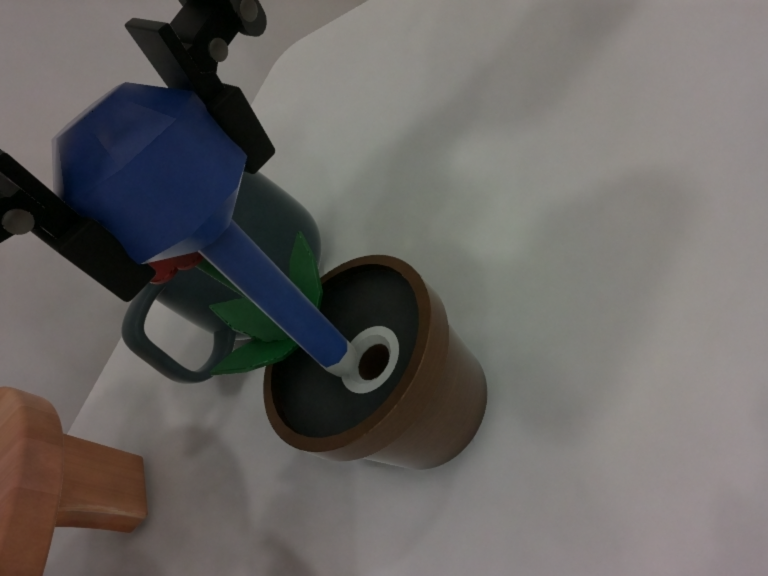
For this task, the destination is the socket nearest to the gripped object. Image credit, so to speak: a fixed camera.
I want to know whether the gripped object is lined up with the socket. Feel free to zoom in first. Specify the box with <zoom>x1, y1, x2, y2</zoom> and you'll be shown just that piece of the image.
<zoom>240, 240, 410, 410</zoom>
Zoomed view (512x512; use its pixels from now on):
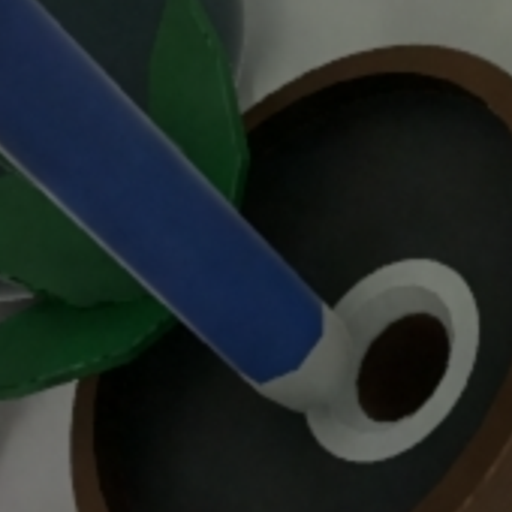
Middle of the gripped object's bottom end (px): (317, 373)
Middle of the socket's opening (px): (387, 357)
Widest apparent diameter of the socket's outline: 150 px
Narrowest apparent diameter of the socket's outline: 104 px
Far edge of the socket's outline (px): (344, 330)
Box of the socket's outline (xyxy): [329, 289, 449, 427]
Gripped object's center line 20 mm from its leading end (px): (202, 260)
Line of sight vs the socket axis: 45°
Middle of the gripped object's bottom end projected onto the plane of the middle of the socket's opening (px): (340, 387)
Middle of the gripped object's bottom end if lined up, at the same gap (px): (366, 342)

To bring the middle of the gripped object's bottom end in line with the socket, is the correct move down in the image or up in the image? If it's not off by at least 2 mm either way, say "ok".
Up

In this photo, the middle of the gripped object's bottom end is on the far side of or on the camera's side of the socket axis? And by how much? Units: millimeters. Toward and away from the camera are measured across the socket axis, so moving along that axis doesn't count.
3.5 mm to the far side

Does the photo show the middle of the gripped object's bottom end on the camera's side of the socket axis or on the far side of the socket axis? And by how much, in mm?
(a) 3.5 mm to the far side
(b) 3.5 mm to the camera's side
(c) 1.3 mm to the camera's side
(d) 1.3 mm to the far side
a
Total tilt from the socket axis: 9°
